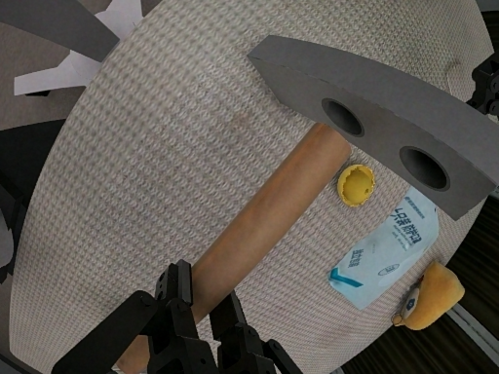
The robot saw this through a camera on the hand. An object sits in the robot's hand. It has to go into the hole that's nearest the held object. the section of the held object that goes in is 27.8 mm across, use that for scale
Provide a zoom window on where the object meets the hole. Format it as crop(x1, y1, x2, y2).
crop(170, 30, 420, 280)
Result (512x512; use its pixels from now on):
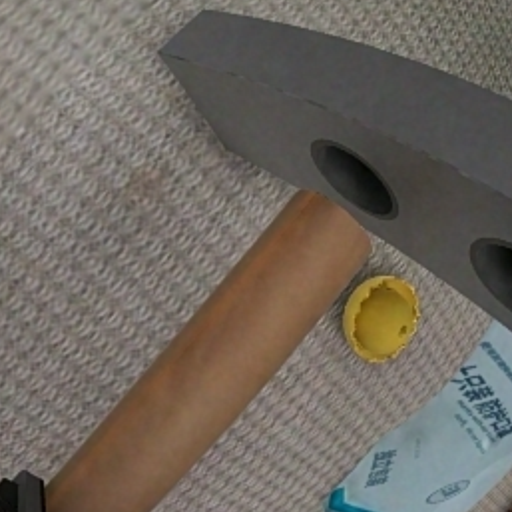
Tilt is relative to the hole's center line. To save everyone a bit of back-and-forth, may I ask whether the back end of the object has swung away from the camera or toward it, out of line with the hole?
Toward
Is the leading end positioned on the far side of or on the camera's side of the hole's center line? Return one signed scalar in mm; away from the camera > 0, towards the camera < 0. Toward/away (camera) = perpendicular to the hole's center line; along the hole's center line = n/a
-1.8
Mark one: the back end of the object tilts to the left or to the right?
right
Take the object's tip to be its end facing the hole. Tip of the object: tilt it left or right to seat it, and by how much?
Right by 2°
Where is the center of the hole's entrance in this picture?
[353, 180]
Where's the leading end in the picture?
[333, 222]
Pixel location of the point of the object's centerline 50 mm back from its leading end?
[222, 358]
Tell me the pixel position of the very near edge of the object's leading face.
[345, 210]
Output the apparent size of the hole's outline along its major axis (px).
97 px
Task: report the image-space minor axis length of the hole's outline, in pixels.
36 px
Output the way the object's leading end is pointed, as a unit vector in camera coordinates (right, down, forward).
[0.64, -0.76, -0.06]
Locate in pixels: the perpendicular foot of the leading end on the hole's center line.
[323, 216]
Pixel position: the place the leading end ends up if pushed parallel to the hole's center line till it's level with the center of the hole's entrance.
[364, 186]
